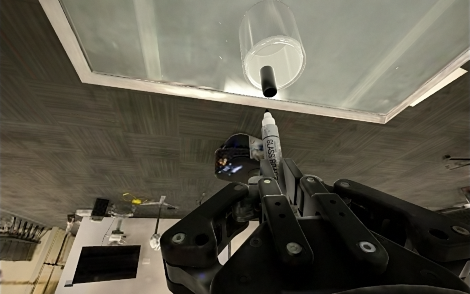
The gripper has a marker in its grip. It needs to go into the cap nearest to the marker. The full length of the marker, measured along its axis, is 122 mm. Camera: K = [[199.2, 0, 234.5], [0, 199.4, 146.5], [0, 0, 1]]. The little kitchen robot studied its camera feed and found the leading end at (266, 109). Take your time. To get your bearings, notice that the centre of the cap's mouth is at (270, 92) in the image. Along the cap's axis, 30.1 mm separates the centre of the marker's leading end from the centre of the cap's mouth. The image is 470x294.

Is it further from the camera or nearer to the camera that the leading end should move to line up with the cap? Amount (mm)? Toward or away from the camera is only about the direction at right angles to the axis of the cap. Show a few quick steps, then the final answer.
Leading end at (266, 109), cap at (270, 92)
Gap along the axis ≈ 30.1 mm
Pushed straight in, it lands at (263, 89)
Its miss has a component of 4.7 px nearer to the camera
Scale that way ≈ 0.67 px/mm
Offset = 4.7 / 0.67 = 7.0 mm
=> Further, 7.0 mm
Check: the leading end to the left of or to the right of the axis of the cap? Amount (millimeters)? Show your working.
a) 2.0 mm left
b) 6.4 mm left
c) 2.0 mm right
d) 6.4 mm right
Leading end at (266, 109), cap at (270, 92)
Gap along the axis ≈ 30.1 mm
Pushed straight in, it lands at (263, 89)
Its miss has a component of 5.8 px to the left
Scale that way ≈ 0.91 px/mm
Offset = 5.8 / 0.91 = 6.4 mm
=> b
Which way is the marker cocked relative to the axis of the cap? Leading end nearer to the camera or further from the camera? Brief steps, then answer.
Leading end at (266, 109)
50 mm back along its center line: (272, 152)
If it were straight, that would be at (272, 150)
The difference has a component of 1.4 px further from the camera
At about 0.56 px/mm, that's 1.4 / 0.56 = 2.5 mm
Its tail end leans asin(2.5 / 50) = 3° that way, so its leading end points nearer to the camera
=> Nearer
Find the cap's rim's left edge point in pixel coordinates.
(264, 93)
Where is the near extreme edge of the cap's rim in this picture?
(269, 88)
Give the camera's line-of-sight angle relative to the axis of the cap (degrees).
43°
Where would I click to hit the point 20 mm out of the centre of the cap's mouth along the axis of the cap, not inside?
(272, 105)
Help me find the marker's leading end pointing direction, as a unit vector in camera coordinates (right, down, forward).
[-0.03, -0.87, 0.49]
